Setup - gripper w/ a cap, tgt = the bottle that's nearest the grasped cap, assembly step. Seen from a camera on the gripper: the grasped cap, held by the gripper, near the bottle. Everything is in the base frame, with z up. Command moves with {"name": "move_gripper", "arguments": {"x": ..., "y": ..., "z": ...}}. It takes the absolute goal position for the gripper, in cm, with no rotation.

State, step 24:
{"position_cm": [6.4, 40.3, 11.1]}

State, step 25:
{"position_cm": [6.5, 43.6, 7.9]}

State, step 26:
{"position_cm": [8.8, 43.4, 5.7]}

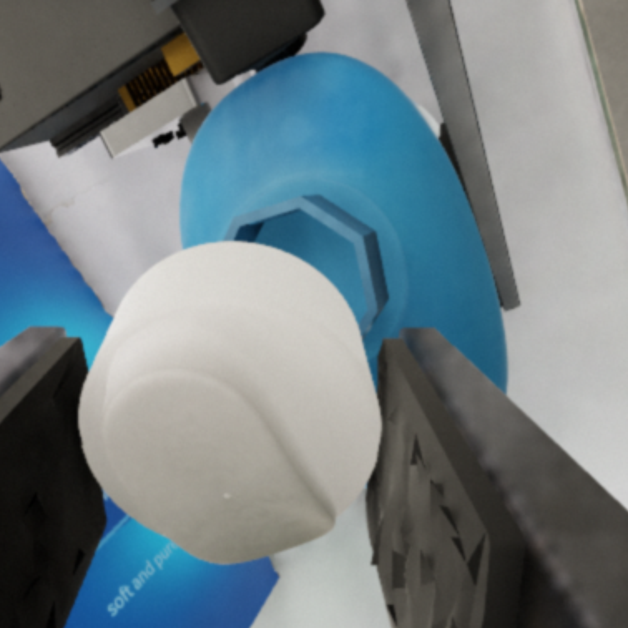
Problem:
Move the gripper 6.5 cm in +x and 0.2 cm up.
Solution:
{"name": "move_gripper", "arguments": {"x": 15.3, "y": 43.4, "z": 5.9}}
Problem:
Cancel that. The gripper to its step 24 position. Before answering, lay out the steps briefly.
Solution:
Now at [8.8, 43.4, 5.7]
Move by [-2.4, -3.1, 5.4]
x: 8.8 - 2.4 = 6.4
y: 43.4 - 3.1 = 40.3
z: 5.7 + 5.4 = 11.1
So: {"name": "move_gripper", "arguments": {"x": 6.4, "y": 40.3, "z": 11.1}}
